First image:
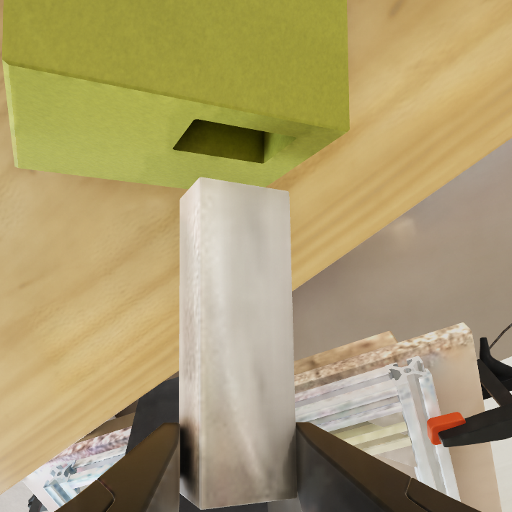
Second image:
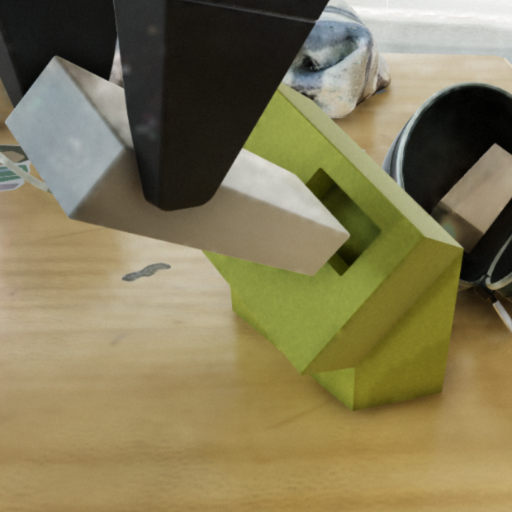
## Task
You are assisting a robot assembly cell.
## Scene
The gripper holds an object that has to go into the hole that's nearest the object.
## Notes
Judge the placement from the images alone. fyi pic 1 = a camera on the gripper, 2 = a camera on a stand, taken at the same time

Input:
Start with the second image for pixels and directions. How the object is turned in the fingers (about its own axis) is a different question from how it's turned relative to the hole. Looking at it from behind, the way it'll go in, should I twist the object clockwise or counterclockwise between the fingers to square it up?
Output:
counterclockwise

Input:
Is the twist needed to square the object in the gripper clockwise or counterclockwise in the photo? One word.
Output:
counterclockwise

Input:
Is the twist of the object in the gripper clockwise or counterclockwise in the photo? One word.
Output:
clockwise

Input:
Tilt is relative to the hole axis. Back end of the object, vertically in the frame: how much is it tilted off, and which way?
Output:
4°, up

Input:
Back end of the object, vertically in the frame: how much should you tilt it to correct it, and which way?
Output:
4°, down

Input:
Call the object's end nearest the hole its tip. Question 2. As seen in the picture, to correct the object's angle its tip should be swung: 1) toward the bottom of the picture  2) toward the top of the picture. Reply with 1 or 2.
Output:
2

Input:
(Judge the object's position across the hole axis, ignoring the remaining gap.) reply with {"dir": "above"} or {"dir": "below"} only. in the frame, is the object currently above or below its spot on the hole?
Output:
{"dir": "below"}
